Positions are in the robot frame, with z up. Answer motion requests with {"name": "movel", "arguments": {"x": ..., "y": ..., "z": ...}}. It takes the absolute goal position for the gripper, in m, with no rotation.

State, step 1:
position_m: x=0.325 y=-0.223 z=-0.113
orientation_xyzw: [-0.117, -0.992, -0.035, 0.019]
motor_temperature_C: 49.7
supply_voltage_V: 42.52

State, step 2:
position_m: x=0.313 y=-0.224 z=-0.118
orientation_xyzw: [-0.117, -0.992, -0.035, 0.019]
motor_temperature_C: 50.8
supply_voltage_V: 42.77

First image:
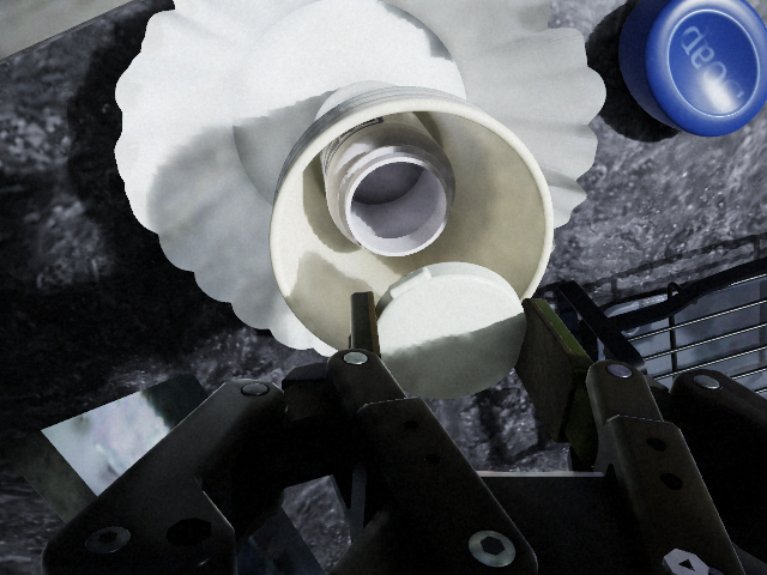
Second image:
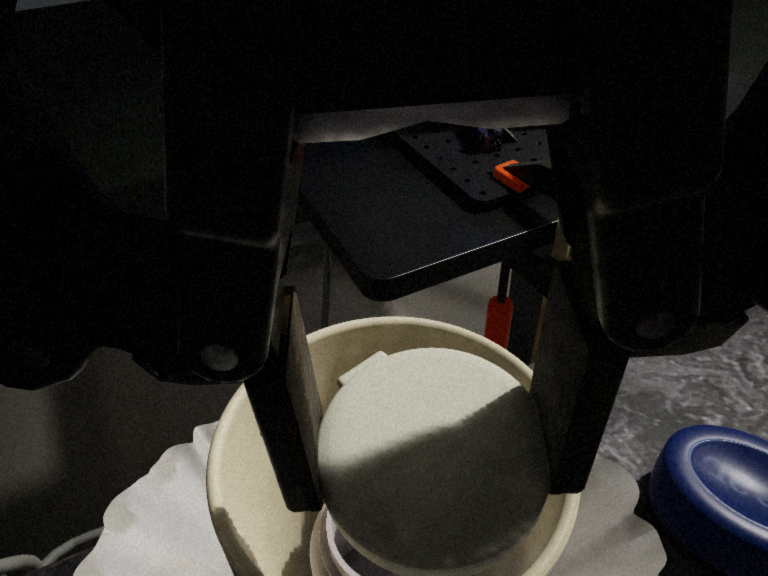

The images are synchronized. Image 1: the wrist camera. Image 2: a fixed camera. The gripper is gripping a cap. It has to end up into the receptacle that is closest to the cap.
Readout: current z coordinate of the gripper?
-0.118 m

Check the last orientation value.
[-0.117, -0.992, -0.035, 0.019]

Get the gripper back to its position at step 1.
{"name": "movel", "arguments": {"x": 0.325, "y": -0.223, "z": -0.113}}
